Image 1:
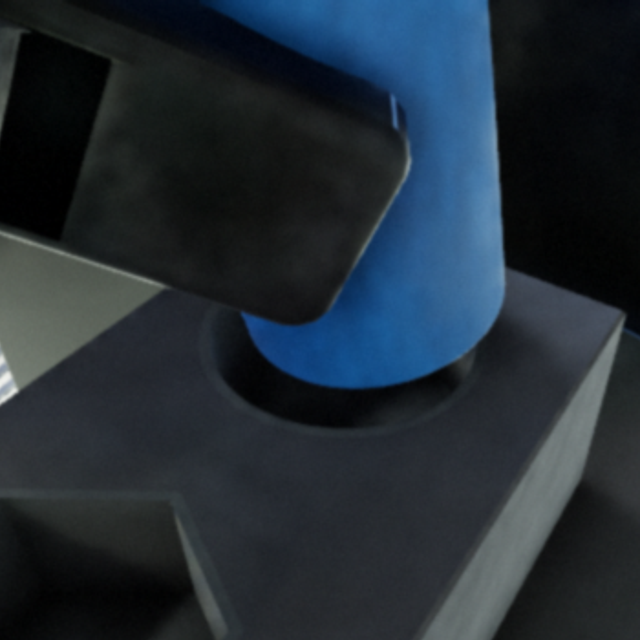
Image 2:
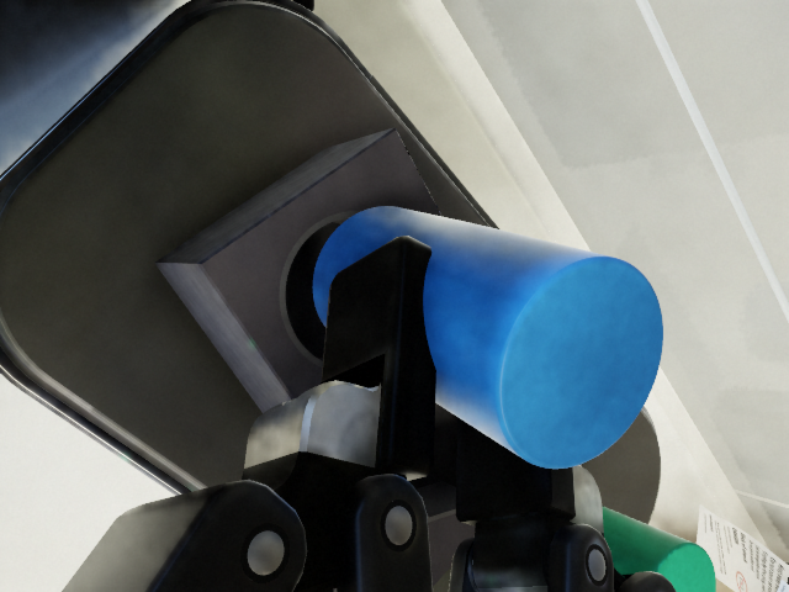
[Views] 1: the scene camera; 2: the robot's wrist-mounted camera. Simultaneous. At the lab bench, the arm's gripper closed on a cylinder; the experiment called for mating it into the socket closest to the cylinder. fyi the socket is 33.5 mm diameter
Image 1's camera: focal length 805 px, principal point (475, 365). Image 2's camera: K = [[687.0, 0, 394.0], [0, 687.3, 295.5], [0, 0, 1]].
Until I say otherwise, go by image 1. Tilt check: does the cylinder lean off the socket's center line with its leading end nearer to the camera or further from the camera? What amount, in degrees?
further, 3 degrees
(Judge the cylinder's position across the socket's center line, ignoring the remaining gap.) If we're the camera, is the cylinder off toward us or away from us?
toward us
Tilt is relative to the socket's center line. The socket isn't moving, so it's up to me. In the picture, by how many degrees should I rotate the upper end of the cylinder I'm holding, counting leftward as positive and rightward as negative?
-11°
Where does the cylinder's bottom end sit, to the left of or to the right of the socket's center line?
right
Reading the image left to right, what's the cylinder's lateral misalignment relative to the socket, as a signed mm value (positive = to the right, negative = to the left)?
+3.8 mm
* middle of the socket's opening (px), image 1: (346, 332)
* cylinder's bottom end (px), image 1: (376, 295)
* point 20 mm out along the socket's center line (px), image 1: (342, 193)
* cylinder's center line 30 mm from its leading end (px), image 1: (319, 58)
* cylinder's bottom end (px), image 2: (379, 278)
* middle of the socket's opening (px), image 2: (356, 292)
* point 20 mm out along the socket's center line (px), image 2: (406, 297)
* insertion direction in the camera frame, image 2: [-0.53, -0.05, 0.85]
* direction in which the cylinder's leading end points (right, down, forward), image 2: [-0.49, -0.24, 0.84]
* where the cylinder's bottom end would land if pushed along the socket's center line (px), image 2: (365, 277)
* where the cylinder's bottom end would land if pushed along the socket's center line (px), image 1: (376, 335)
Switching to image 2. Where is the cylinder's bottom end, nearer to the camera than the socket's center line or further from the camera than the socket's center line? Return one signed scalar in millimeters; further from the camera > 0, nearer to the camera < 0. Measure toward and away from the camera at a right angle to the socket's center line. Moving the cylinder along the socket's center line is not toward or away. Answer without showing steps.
+1.8
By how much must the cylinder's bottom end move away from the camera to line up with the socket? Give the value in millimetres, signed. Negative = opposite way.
-1.8
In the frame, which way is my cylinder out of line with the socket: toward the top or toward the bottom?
top
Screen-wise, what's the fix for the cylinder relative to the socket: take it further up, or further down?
Take it further down on the screen.
